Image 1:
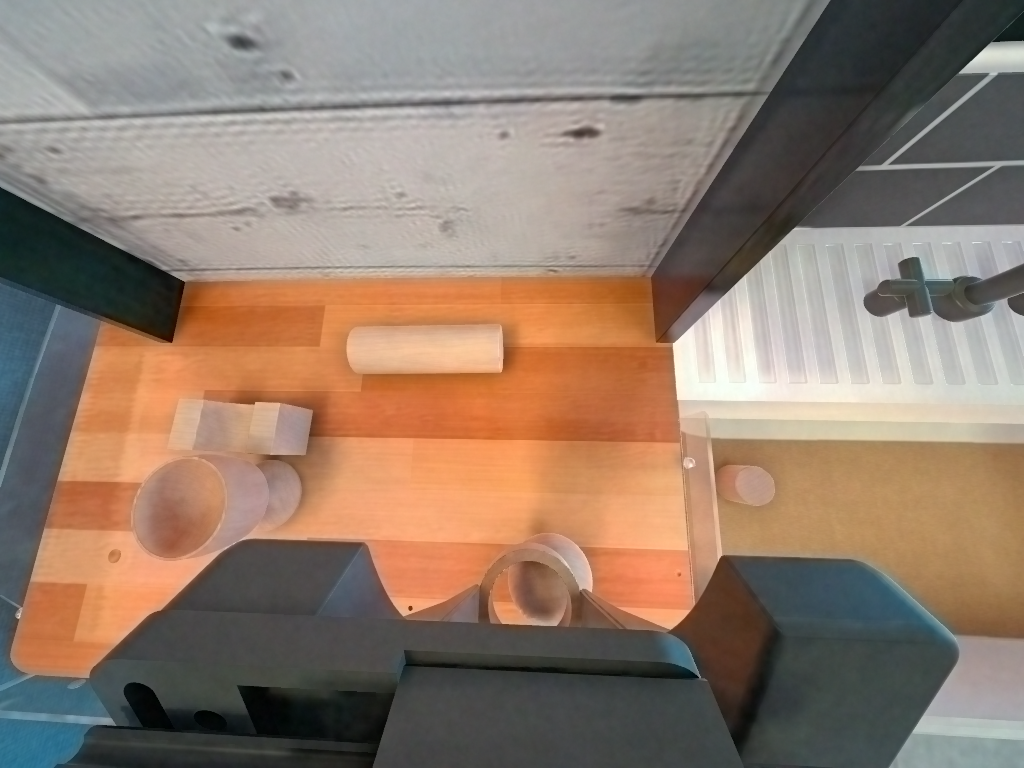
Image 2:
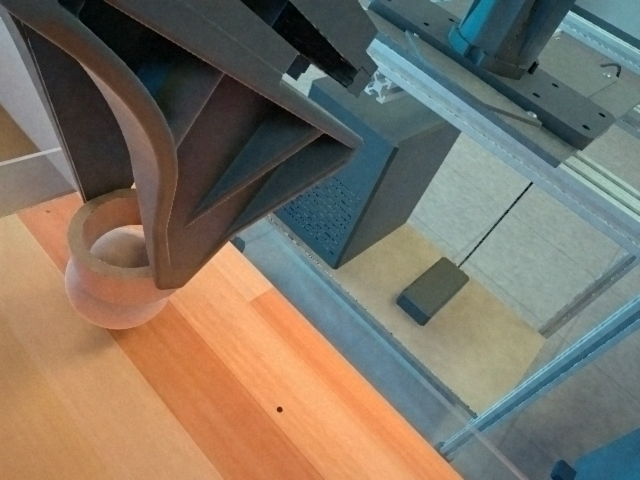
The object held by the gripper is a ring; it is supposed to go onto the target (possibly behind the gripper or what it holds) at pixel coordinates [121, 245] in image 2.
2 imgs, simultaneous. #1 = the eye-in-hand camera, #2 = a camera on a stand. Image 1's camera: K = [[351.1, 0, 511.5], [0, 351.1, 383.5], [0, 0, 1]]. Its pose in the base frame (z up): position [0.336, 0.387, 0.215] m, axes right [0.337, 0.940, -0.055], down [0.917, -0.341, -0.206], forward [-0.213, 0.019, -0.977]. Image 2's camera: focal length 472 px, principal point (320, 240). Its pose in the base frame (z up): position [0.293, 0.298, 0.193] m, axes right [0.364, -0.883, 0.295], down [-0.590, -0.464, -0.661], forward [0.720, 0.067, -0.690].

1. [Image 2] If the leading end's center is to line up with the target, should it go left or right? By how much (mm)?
5 mm left
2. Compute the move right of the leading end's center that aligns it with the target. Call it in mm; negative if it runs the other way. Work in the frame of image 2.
-5
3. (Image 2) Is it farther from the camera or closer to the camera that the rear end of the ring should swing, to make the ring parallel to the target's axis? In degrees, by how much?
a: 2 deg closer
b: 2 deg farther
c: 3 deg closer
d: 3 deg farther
b
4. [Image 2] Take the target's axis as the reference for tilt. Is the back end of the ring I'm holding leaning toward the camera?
Yes.
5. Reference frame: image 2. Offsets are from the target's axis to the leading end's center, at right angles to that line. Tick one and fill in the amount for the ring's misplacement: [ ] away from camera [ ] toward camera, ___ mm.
Toward camera, 8 mm
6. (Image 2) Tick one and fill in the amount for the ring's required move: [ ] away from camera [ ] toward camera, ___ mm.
Away from camera, 8 mm
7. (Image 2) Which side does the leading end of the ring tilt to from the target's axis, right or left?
right
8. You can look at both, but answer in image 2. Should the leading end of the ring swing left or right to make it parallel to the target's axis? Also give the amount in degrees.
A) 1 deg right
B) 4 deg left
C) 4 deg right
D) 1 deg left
B
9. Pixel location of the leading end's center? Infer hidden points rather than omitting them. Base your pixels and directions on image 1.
(529, 594)
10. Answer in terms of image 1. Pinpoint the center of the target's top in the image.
(551, 593)
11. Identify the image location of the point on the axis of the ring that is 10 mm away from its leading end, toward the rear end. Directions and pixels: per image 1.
(529, 602)
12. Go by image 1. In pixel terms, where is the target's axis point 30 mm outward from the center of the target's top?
(556, 625)
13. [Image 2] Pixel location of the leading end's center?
(136, 257)
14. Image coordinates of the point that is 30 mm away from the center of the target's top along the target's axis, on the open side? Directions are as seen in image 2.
(122, 187)
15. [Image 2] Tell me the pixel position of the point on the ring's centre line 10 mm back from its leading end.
(135, 240)
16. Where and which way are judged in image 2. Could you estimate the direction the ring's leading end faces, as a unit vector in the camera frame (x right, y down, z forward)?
[-0.24, 0.64, 0.73]
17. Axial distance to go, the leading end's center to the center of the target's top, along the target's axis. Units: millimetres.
3 mm
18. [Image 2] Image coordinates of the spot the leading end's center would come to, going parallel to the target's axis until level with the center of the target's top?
(136, 263)
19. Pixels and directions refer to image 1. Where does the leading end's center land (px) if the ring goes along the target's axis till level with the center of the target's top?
(529, 591)
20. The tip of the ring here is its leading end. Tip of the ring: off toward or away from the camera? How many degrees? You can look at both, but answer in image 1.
Away, 4°
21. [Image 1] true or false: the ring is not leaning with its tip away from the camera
false
